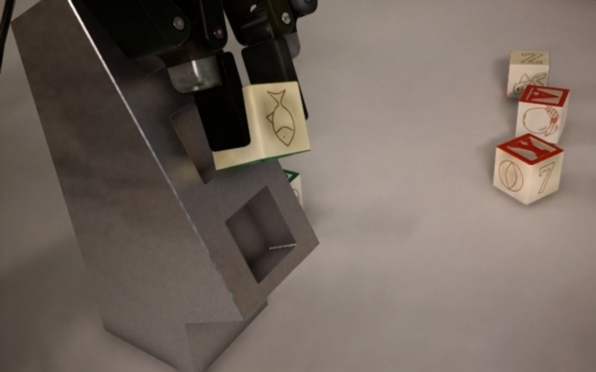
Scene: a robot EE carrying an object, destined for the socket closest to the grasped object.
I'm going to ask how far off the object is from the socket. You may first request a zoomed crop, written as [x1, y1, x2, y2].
[80, 30, 290, 240]
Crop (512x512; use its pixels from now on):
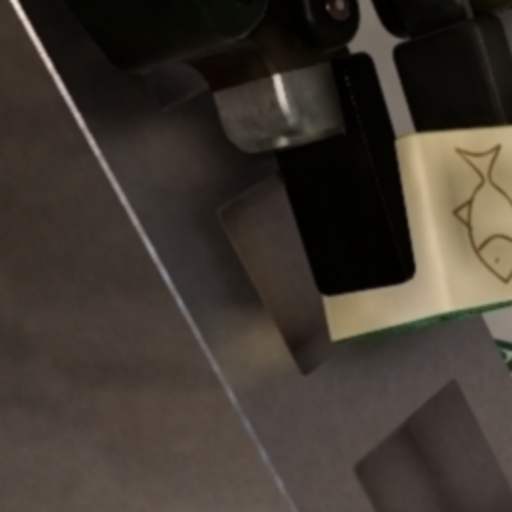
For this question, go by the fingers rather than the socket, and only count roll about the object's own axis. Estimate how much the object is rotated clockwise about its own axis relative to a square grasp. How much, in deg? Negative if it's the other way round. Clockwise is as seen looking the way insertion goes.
11
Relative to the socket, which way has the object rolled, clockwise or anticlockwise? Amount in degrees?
clockwise, 21 degrees
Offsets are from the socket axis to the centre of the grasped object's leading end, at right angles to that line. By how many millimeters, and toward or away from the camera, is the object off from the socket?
11.2 mm away from the camera.
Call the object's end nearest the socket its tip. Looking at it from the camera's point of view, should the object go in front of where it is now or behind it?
front
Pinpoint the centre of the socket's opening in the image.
(318, 254)
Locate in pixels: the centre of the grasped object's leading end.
(373, 250)
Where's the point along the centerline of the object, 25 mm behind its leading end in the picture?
(471, 222)
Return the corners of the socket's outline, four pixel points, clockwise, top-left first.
(212, 208), (331, 136), (413, 295), (303, 377)
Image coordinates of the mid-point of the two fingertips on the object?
(443, 257)
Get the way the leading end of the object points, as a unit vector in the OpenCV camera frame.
[-0.72, 0.14, 0.68]
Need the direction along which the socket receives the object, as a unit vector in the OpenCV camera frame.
[-0.72, 0.16, 0.67]
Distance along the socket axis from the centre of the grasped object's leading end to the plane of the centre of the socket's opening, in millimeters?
2.0 mm
